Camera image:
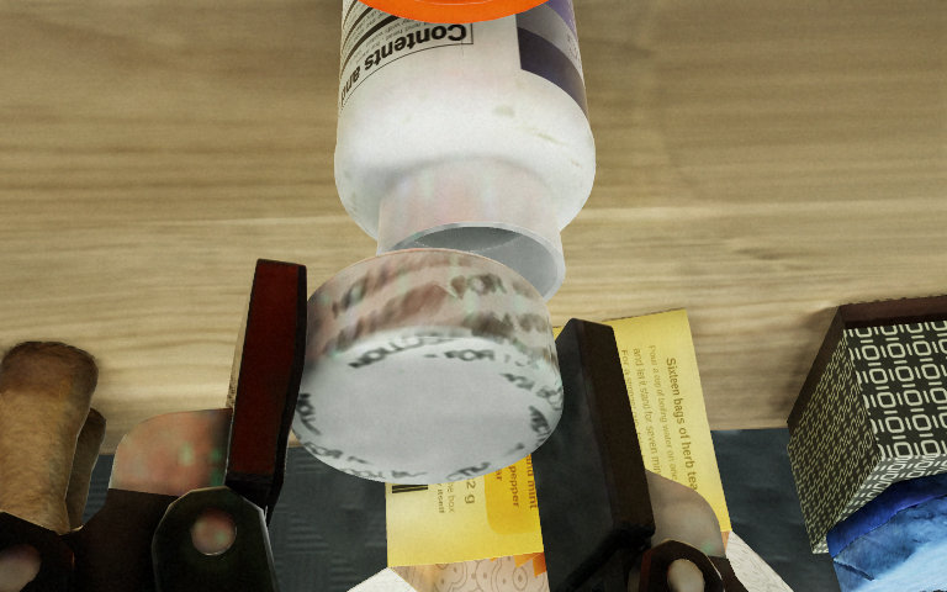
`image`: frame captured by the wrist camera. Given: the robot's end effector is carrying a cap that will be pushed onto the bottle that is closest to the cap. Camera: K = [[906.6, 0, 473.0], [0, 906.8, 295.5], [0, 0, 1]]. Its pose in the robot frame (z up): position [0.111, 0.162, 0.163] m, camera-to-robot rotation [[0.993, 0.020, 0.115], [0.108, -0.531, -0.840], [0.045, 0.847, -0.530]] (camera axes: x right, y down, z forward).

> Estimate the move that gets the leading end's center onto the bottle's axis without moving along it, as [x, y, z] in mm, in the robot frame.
[7.6, -1.7, 0.0]
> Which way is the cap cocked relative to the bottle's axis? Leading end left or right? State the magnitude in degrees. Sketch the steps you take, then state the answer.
Leading end at (425, 328)
10 mm back along its center line: (427, 381)
If it were straight, that would be at (427, 386)
The difference has a component of 0.8 px right
At about 6.74 px/mm, that's 0.8 / 6.74 = 0.1 mm
Its tail end leans asin(0.1 / 10) = 1° that way, so its leading end points left
Answer: left, 1 deg
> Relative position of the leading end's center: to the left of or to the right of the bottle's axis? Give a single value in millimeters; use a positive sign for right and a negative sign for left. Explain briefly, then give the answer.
Leading end at (425, 328), bottle at (470, 278)
Gap along the axis ≈ 10.5 mm
Pushed straight on, it lands at (424, 271)
Its miss has a component of 45.3 px left
Scale that way ≈ 6.16 px/mm
Offset = 45.3 / 6.16 = 7.4 mm
Answer: -7.4
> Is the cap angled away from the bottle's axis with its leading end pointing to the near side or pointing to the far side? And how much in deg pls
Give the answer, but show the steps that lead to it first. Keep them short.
Leading end at (425, 328)
10 mm back along its center line: (427, 381)
If it were straight, that would be at (427, 386)
The difference has a component of 4.6 px to the near side
At about 3.03 px/mm, that's 4.6 / 3.03 = 1.5 mm
Its tail end leans asin(1.5 / 10) = 9° that way, so its leading end points to the far side
Answer: far side, 9 deg
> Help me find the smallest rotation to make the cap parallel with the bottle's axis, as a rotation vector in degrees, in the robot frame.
[9, 0, 0]
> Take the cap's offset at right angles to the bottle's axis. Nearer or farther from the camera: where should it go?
farther
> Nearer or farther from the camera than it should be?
nearer
